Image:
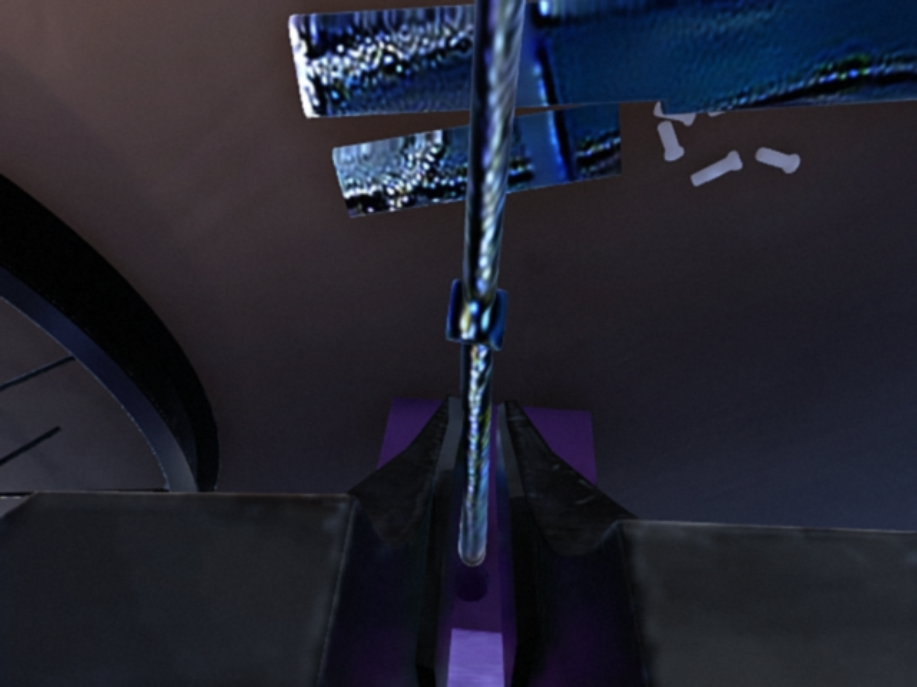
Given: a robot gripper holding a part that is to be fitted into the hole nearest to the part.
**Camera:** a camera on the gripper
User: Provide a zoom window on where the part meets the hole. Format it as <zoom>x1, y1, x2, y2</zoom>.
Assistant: <zoom>380, 490, 530, 640</zoom>
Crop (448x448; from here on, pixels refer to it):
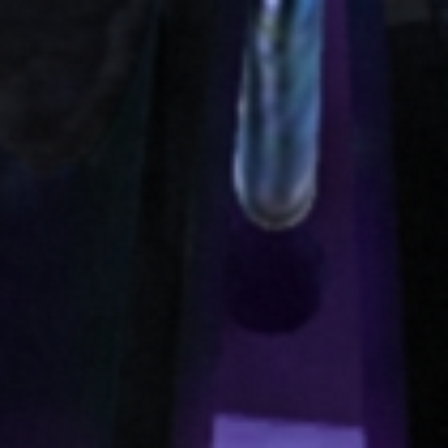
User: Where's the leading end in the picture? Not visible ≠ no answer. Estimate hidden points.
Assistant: [276, 185]
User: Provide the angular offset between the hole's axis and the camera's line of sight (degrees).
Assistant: 26 degrees
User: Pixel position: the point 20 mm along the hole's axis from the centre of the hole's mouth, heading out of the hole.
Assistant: [277, 171]
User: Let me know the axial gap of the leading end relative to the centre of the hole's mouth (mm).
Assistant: 5 mm
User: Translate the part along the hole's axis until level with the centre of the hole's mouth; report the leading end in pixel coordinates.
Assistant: [274, 212]
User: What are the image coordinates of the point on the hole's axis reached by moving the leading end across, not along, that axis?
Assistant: [273, 247]
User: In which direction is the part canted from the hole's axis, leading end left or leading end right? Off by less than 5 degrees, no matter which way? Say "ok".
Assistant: ok
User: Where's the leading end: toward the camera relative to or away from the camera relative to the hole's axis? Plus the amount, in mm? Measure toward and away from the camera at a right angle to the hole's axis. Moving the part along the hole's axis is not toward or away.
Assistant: Away, 6 mm
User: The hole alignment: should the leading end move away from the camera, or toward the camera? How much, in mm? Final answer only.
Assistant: Toward, 6 mm
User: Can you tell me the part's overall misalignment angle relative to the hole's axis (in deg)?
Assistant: 0 degrees
